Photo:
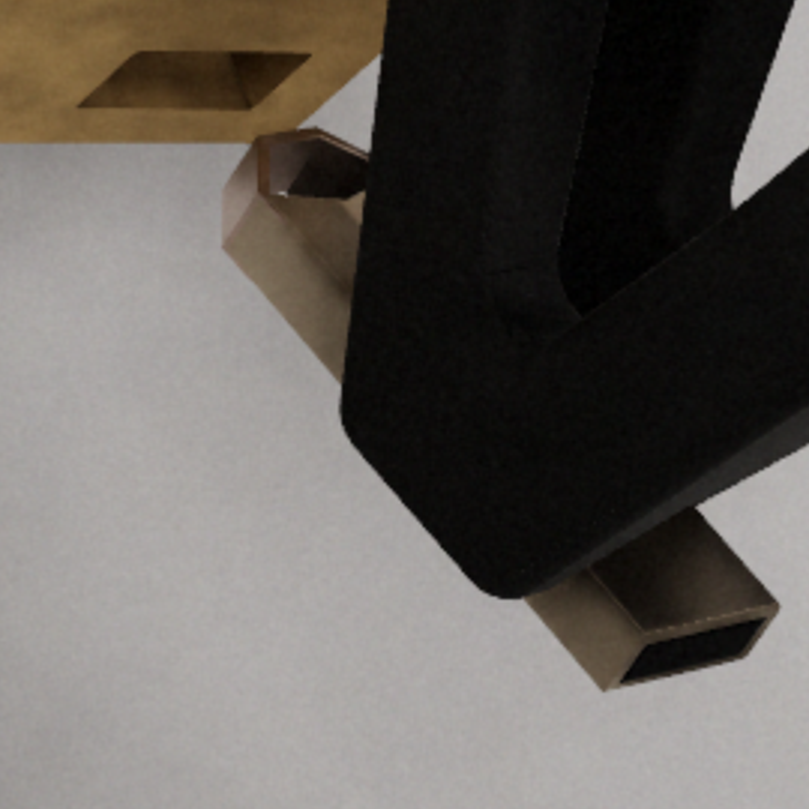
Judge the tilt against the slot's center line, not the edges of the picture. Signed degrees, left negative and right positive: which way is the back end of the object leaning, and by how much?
+16°
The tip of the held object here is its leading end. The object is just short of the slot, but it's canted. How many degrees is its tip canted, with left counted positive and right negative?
+16°
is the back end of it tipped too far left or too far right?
right
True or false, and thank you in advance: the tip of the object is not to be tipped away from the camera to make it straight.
True
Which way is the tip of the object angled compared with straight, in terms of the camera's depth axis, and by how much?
Away from the camera, 4°
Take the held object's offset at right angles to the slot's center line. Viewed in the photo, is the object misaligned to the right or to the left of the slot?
Right
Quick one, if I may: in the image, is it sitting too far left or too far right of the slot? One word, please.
right
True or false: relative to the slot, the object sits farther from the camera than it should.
True
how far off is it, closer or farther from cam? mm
farther, 1.7 mm
